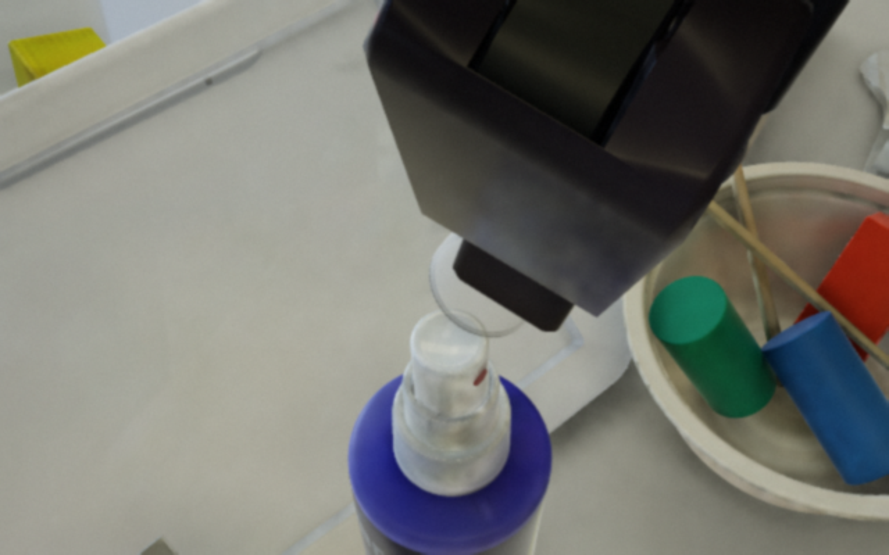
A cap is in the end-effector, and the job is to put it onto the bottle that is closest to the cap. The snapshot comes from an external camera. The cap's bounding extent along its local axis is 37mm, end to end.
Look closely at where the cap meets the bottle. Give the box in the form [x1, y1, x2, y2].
[340, 200, 580, 440]
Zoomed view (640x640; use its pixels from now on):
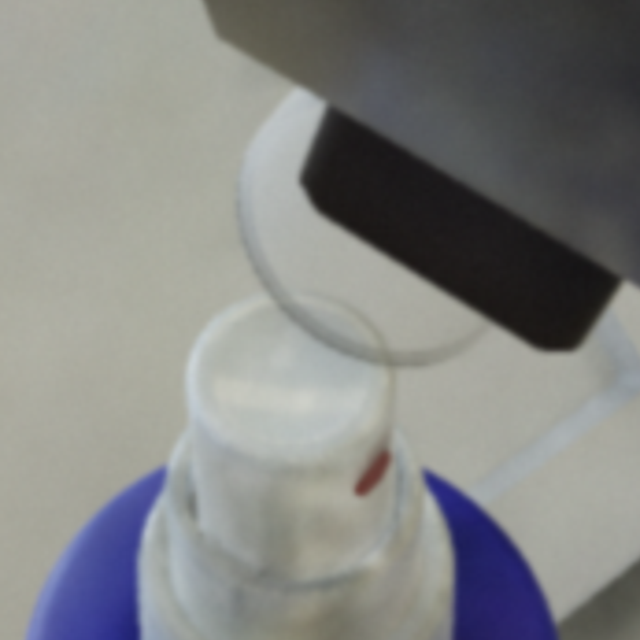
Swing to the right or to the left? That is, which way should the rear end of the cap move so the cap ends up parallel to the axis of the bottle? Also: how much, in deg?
21° left
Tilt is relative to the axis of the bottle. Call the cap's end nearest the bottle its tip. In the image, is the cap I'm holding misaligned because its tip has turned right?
No
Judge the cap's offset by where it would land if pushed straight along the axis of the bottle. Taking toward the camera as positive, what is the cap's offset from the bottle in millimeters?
-8 mm
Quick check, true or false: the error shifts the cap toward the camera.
False
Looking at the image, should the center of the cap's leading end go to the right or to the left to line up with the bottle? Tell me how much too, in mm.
6 mm left
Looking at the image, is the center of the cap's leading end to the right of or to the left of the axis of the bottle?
Right
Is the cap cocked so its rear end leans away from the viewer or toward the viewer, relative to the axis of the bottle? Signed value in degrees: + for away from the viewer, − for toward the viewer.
-8
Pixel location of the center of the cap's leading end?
[380, 224]
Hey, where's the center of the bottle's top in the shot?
[291, 372]
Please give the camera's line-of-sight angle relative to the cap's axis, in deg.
34
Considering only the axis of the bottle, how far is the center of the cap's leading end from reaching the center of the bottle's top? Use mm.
9 mm
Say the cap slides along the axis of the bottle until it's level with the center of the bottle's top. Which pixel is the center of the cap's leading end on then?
[376, 292]
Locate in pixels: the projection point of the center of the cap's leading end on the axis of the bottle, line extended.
[292, 305]
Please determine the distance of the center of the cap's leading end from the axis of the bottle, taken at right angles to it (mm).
10
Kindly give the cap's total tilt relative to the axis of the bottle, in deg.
23
